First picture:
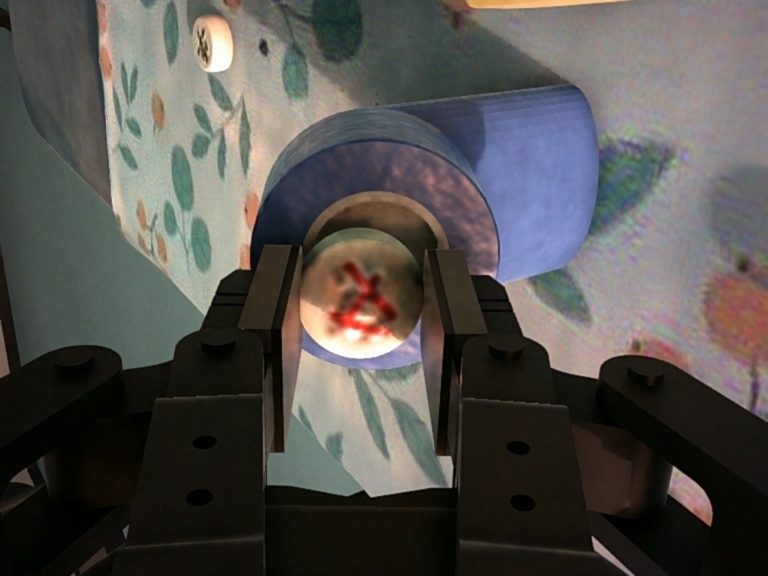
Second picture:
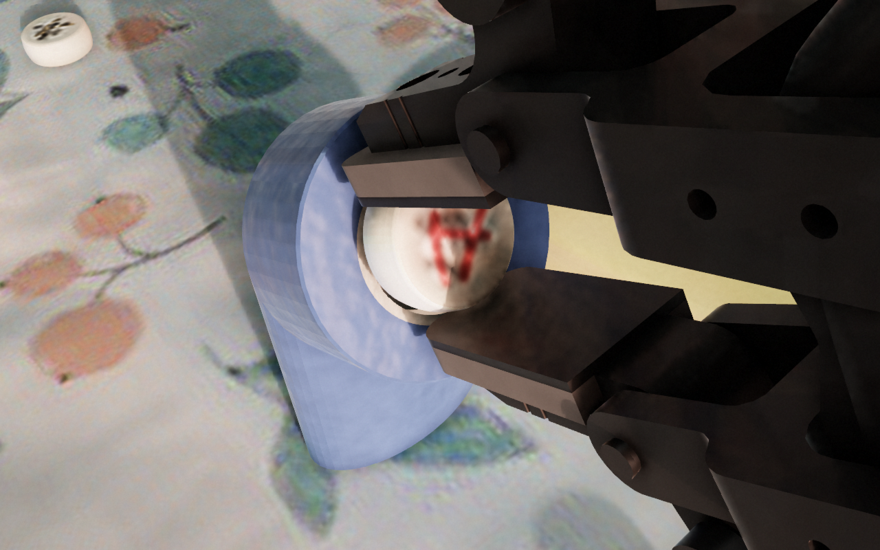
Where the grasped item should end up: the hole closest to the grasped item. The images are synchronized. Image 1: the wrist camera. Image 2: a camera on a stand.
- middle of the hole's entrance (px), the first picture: (375, 262)
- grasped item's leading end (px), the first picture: (359, 284)
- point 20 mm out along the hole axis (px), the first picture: (379, 306)
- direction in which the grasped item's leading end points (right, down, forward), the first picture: [-0.03, -0.31, 0.95]
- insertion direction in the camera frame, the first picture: [-0.05, -0.42, 0.91]
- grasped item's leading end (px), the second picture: (422, 234)
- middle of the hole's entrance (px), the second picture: (435, 238)
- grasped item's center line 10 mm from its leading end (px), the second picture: (459, 234)
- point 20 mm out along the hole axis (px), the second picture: (505, 248)
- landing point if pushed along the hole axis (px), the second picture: (412, 232)
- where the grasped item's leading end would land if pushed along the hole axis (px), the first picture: (359, 278)

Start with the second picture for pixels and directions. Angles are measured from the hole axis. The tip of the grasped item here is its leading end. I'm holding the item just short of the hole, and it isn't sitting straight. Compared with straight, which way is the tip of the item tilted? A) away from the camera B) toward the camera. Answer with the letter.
B

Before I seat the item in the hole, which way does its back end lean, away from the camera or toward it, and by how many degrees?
Away from the camera, by 5 degrees.

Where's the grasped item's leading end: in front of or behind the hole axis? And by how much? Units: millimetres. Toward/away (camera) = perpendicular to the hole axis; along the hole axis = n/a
4.7 mm in front

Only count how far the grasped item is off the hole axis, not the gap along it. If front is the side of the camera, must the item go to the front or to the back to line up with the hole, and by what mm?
To the back, 4.7 mm.

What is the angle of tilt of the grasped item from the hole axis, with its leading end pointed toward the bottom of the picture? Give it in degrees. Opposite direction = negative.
+5
